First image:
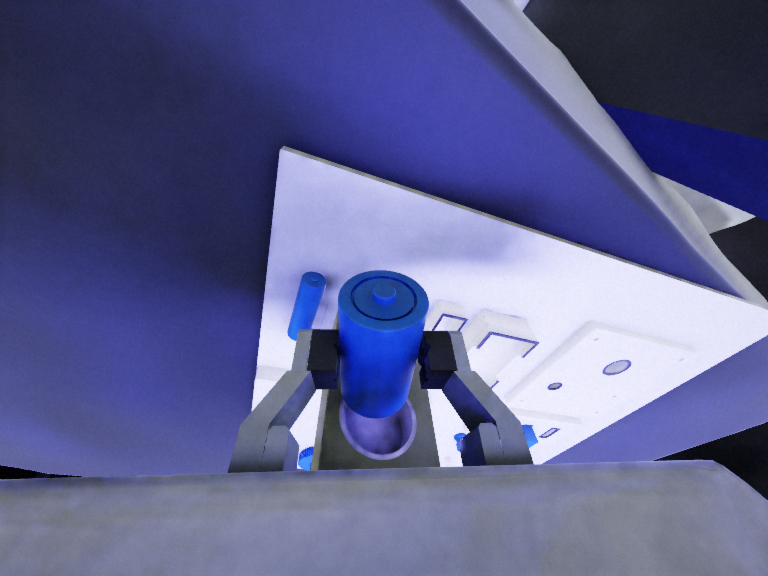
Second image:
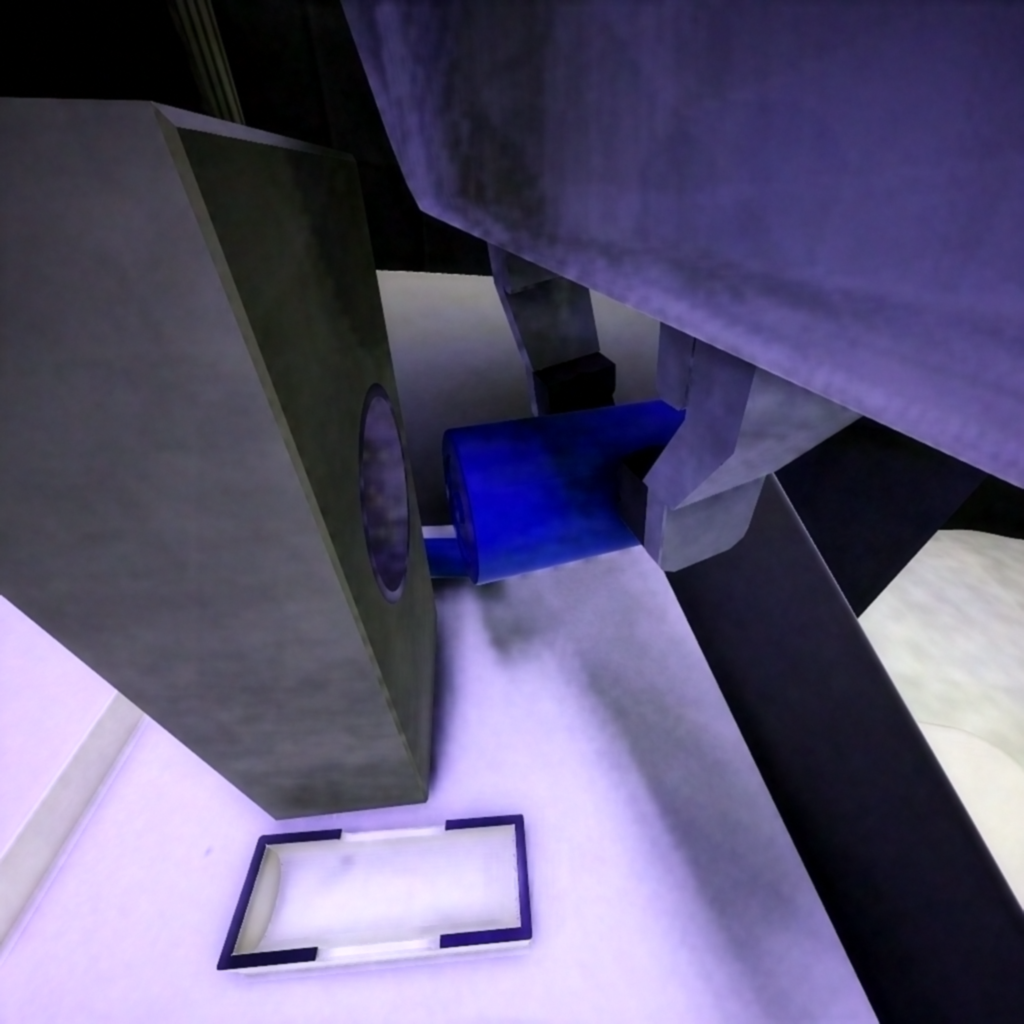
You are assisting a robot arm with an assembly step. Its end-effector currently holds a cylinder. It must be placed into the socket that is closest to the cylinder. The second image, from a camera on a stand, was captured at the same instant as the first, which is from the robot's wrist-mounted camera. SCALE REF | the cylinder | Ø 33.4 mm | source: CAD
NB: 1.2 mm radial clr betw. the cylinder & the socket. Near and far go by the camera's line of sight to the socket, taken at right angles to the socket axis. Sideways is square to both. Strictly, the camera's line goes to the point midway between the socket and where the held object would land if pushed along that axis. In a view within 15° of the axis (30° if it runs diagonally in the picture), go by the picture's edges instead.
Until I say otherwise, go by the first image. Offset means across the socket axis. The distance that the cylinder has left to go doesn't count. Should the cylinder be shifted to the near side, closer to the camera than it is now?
Yes

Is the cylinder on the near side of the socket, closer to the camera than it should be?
No

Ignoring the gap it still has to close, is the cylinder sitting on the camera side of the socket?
No

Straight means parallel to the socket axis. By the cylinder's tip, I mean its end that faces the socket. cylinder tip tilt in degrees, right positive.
11

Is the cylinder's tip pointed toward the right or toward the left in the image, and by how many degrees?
Toward the right, 11°

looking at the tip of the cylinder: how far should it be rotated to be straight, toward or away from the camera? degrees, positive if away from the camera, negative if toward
-6°

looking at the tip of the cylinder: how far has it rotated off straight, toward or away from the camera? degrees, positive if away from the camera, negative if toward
+6°

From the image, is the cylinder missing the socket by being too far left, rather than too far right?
Yes

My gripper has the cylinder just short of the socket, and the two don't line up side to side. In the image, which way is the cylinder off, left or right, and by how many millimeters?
Left, 8.4 mm

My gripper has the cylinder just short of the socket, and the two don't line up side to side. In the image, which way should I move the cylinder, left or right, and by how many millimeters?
Right, 8.4 mm
